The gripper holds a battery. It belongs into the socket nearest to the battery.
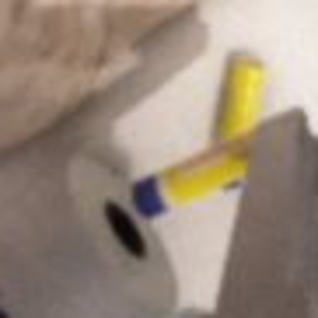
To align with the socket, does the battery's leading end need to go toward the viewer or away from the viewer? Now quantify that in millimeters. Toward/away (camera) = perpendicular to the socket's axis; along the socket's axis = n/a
Hard to tell from this view: somewhere between 8.0 mm toward and 4.0 mm away. I'd look again from closer, or from another side.
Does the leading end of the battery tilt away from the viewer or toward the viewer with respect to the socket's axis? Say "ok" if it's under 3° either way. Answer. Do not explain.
away
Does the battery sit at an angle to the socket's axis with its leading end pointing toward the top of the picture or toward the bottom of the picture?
up
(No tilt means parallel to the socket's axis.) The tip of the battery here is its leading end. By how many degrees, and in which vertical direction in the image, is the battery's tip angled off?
13° up
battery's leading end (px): (136, 203)
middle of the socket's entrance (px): (125, 229)
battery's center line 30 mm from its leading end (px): (237, 156)
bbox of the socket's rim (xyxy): [106, 203, 144, 256]
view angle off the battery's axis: 64°
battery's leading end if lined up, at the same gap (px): (146, 213)
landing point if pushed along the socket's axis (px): (116, 219)
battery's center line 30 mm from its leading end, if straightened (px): (227, 132)
